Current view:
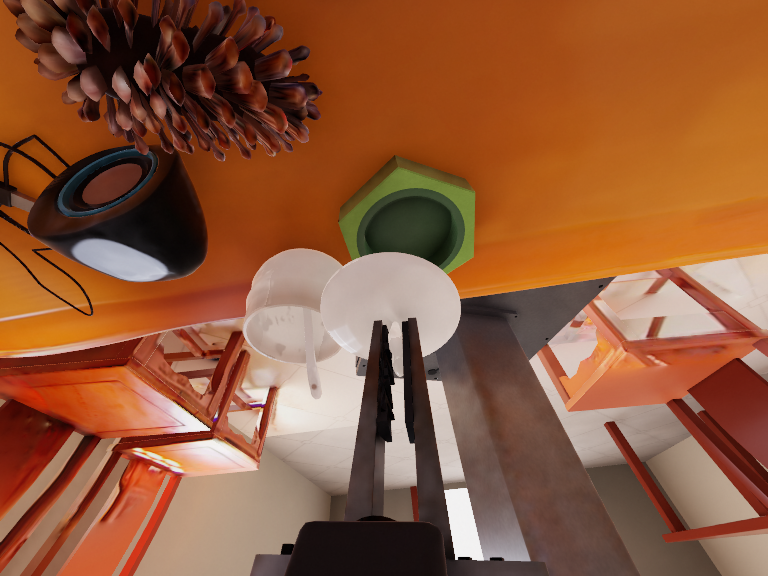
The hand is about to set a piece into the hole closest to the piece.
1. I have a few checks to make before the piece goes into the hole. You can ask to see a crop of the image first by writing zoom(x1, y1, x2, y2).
zoom(250, 80, 550, 380)
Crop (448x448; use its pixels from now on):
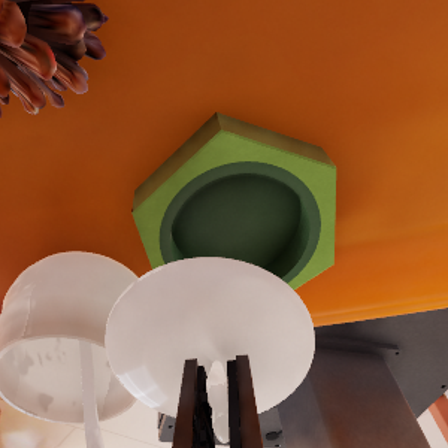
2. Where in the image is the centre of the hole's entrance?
(240, 240)
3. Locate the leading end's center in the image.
(209, 347)
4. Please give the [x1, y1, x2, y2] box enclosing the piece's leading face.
[106, 255, 313, 415]
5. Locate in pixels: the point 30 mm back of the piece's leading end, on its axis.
(207, 411)
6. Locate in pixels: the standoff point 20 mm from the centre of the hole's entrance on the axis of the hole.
(245, 262)
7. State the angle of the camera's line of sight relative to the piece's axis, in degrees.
40°
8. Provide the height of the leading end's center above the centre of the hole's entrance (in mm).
85.9 mm
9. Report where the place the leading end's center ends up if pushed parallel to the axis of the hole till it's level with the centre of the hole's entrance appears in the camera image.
(196, 225)
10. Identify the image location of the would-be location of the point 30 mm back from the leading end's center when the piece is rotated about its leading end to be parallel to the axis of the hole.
(216, 419)
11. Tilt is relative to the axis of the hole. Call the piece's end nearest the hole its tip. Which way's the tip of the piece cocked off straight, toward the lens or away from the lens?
Away
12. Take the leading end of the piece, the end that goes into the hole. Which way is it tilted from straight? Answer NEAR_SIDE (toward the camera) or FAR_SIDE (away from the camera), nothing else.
FAR_SIDE
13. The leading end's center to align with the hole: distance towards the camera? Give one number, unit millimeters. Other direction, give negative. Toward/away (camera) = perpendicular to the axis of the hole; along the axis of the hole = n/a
-14.2
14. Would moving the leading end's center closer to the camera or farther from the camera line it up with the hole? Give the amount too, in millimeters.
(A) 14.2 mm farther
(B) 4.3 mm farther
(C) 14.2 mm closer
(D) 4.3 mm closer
A
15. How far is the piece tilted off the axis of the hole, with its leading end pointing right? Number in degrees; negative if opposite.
+4
